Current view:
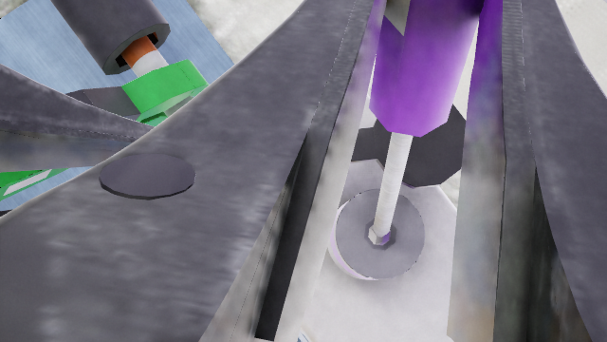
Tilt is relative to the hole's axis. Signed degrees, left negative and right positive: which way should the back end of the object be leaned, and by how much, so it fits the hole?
+4°
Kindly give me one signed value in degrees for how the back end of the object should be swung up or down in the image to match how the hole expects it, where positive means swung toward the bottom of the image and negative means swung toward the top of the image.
+20°
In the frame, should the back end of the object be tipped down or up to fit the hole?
down
